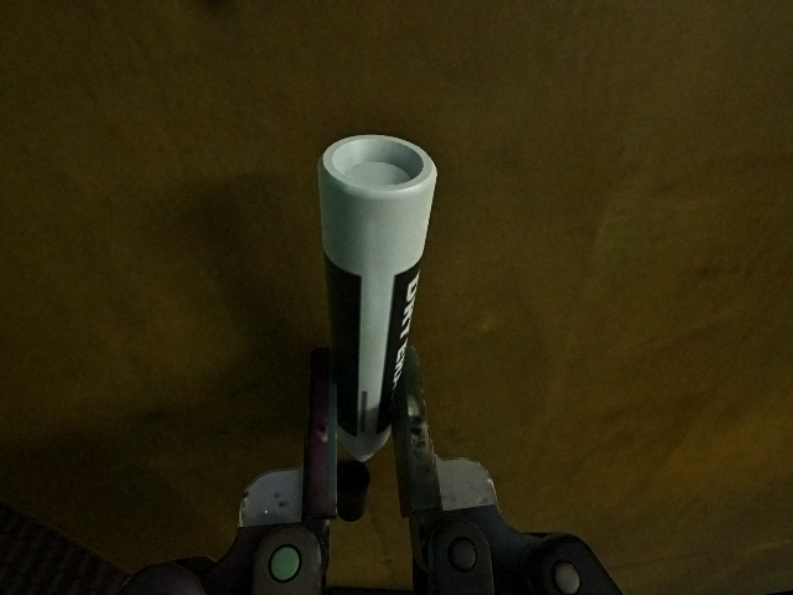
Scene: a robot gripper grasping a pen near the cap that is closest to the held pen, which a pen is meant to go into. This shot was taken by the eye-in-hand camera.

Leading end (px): [361, 454]
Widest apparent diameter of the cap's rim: 31 px
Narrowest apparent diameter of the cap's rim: 29 px
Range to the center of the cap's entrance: 16.9 cm
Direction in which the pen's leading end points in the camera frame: [-0.09, 0.67, 0.74]
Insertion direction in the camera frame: [-0.09, 0.77, 0.63]
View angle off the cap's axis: 26 deg
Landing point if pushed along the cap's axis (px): [360, 482]
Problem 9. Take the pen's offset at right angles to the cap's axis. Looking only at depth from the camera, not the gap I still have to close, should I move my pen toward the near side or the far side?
Toward the far side.
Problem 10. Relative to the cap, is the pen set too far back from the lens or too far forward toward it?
Too far forward toward the lens, 2 mm.
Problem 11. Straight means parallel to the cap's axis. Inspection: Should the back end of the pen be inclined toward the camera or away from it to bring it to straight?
The back end should be inclined 8° away from the camera.
